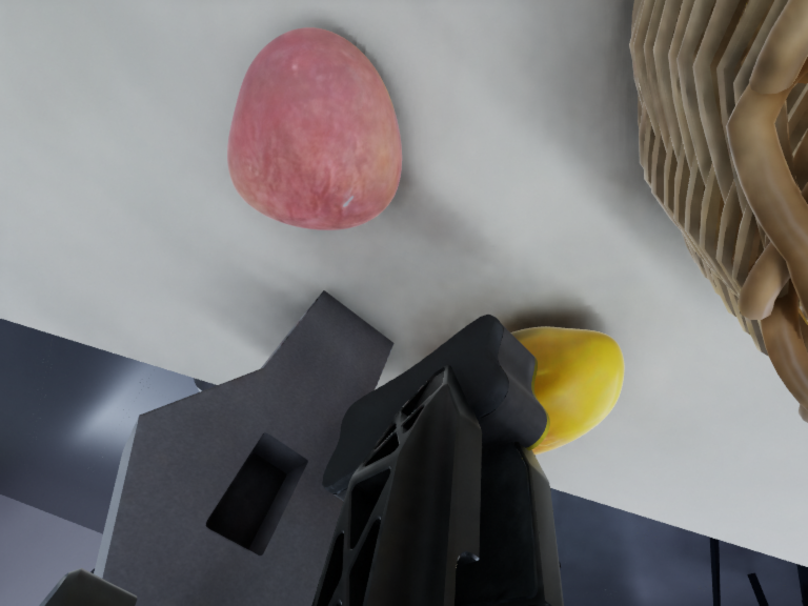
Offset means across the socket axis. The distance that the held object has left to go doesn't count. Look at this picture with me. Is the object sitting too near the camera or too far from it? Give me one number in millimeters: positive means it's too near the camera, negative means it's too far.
-18.2 mm

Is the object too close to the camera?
No.

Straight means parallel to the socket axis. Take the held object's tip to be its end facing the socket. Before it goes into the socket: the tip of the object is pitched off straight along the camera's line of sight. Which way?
Toward the lens
